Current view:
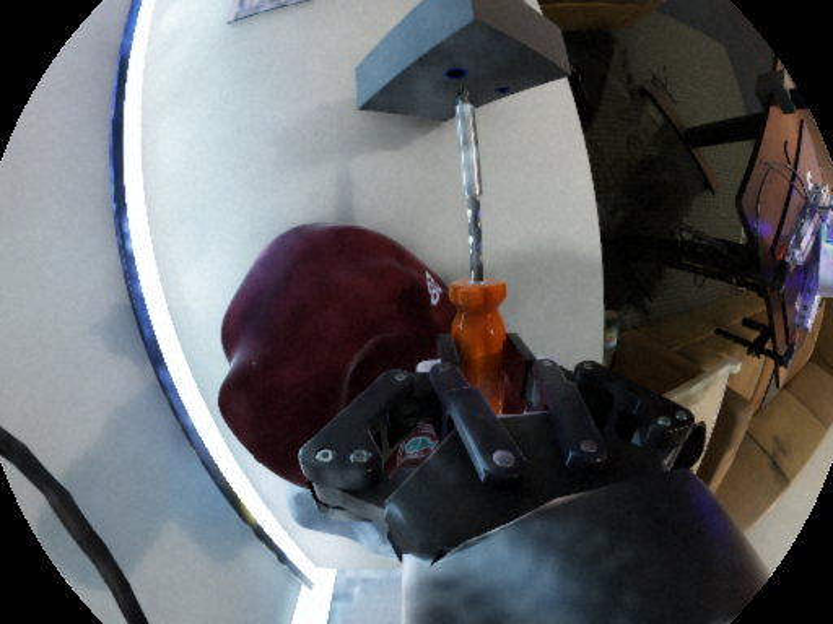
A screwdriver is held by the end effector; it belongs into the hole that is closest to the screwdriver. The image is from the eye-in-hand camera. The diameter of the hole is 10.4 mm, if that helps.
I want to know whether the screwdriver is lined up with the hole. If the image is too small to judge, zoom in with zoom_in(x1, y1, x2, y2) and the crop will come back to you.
zoom_in(390, 20, 560, 190)
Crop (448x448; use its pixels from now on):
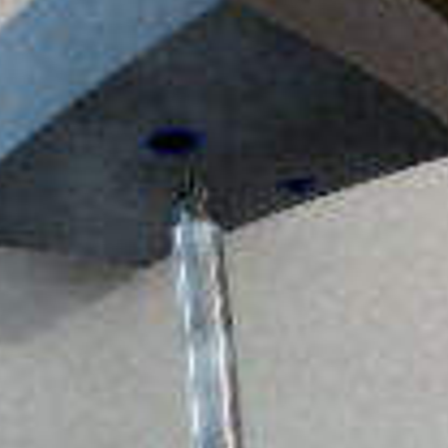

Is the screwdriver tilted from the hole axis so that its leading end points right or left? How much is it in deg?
0 deg
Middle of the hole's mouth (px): x=175, y=142
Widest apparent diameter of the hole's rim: 54 px
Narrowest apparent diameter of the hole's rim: 23 px
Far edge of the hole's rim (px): x=177, y=153
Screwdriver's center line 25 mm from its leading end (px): x=202, y=287
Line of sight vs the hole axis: 62 deg
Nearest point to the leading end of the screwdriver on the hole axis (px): x=179, y=172
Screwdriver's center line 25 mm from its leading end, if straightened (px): x=202, y=287
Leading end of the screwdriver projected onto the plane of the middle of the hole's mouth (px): x=186, y=145
